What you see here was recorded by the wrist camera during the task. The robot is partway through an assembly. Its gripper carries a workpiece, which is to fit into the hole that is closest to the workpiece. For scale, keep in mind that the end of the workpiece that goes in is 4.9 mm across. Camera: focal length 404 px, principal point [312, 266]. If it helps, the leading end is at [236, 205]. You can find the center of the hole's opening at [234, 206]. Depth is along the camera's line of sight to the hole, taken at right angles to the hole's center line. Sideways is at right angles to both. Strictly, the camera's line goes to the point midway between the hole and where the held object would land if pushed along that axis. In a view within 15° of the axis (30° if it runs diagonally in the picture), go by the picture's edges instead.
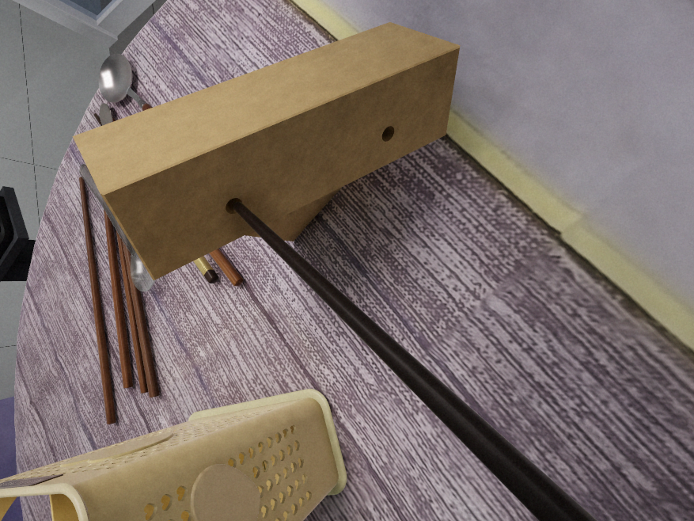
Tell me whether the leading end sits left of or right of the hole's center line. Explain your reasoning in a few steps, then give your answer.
Leading end at [236, 205], hole at [234, 206]
Gap along the axis ≈ 1.3 mm
Pushed straight in, it lands at [235, 203]
Its miss has a component of 2.4 px right
Scale that way ≈ 2.77 px/mm
Offset = 2.4 / 2.77 = 0.9 mm
=> Right
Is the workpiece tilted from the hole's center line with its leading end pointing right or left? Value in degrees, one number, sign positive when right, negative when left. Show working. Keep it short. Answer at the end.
Leading end at [236, 205]
50 mm back along its center line: [321, 286]
If it were straight, that would be at [312, 291]
The difference has a component of 10.4 px right
At about 3.49 px/mm, that's 10.4 / 3.49 = 3.0 mm
Its tail end leans asin(3.0 / 50) = 3° that way, so its leading end points left
=> -3
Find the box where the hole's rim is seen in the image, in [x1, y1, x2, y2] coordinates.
[225, 198, 242, 214]
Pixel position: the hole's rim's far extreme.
[238, 211]
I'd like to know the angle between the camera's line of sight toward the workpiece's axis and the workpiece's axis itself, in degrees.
41 degrees
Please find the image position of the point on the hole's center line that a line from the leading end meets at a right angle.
[235, 207]
